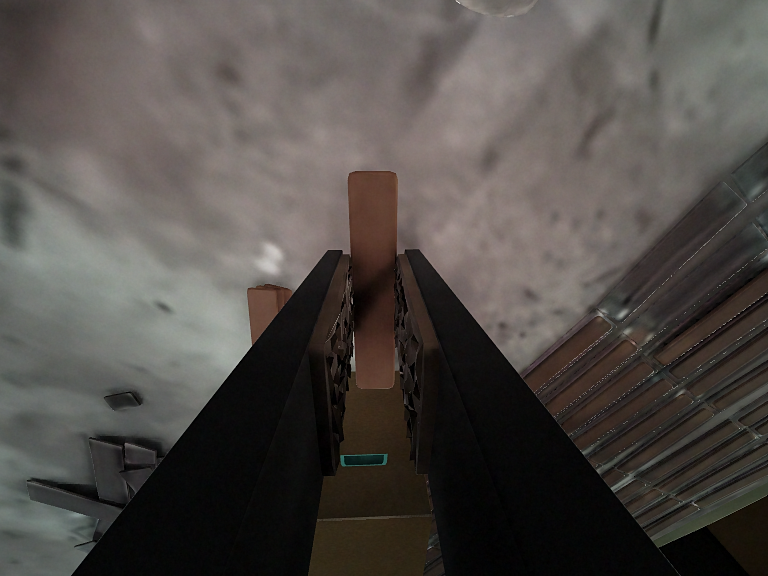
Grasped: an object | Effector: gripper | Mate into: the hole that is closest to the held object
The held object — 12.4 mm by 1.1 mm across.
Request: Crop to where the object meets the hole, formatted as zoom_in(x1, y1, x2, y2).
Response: zoom_in(200, 230, 490, 520)
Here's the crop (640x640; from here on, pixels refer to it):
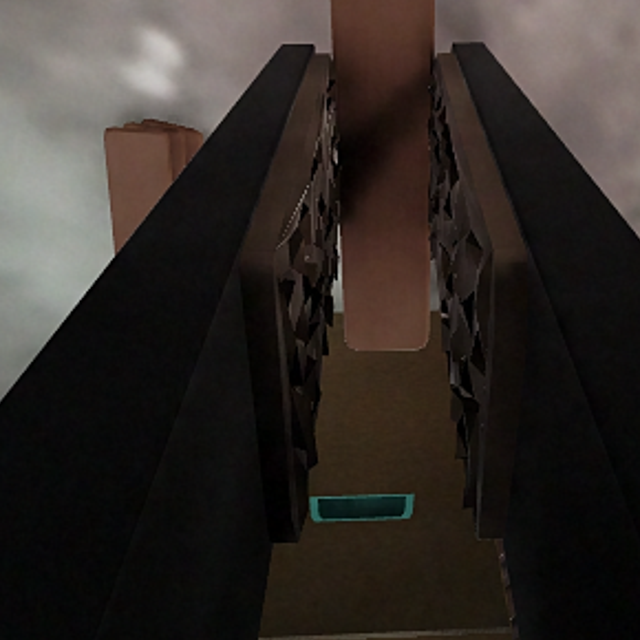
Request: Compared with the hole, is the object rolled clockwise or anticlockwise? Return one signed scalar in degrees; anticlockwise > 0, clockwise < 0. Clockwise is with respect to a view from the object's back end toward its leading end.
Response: -2
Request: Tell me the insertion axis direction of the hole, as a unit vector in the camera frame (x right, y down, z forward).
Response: [-0.02, 0.90, 0.43]
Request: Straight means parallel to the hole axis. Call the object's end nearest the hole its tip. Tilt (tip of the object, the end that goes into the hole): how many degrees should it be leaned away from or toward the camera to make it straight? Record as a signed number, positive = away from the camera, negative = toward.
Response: 4°
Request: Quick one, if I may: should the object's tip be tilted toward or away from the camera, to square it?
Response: Away
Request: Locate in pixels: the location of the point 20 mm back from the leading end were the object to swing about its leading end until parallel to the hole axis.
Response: [388, 237]
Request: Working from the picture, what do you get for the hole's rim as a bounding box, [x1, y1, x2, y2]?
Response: [317, 496, 405, 519]
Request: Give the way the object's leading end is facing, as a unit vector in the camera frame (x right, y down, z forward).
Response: [0.00, 0.93, 0.37]
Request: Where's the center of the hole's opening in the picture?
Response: [361, 507]
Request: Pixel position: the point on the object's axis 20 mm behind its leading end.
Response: [385, 231]
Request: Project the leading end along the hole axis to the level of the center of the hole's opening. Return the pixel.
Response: [385, 499]
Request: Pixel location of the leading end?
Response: [386, 350]
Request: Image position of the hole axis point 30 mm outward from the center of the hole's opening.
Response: [360, 374]
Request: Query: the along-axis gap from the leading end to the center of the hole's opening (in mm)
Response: 33.2 mm
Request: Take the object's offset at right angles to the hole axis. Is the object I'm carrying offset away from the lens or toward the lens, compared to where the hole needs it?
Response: It's offset away from the lens.
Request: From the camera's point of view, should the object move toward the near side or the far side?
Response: Toward the near side.
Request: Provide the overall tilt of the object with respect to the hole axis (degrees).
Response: 4°
